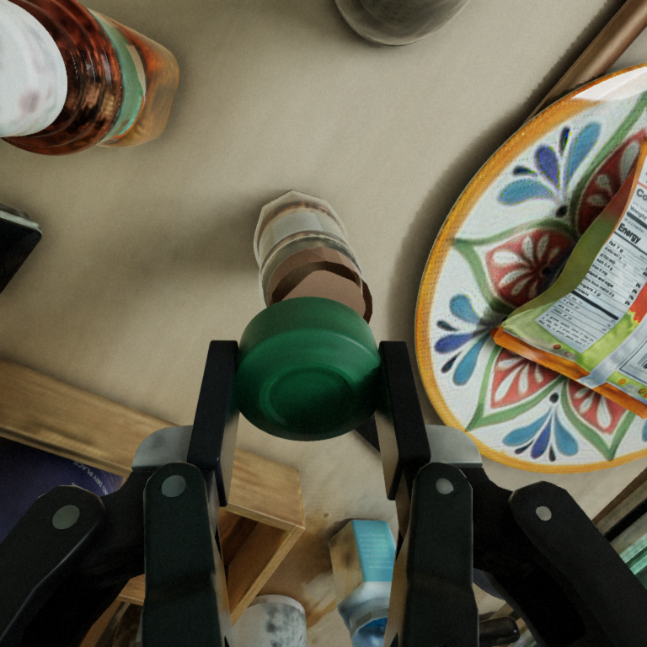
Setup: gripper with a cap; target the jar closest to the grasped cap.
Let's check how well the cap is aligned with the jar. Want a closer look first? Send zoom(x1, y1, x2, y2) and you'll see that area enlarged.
zoom(210, 250, 420, 460)
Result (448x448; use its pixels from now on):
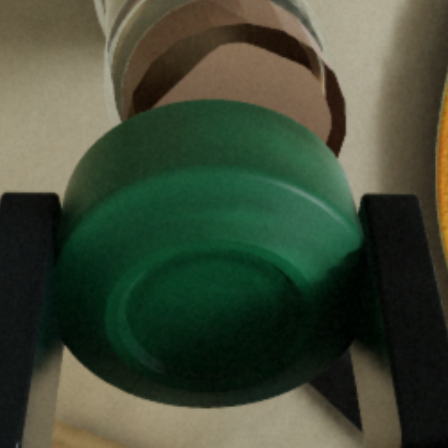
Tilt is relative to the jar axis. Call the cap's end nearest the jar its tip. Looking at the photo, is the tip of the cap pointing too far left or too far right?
It's pointing too far right.
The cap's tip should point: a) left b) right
a
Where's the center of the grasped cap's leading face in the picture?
(208, 220)
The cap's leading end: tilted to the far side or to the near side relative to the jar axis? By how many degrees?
near side, 10°
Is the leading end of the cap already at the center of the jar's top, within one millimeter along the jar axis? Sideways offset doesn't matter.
no
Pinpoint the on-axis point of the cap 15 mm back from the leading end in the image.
(211, 295)
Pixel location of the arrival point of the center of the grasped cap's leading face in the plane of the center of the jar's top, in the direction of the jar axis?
(195, 149)
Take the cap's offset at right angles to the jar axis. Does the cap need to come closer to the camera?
Yes.
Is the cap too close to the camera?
No.
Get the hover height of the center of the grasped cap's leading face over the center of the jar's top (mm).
23.1 mm
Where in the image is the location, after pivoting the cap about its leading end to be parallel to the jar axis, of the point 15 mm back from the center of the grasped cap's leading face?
(220, 278)
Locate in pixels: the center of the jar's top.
(239, 134)
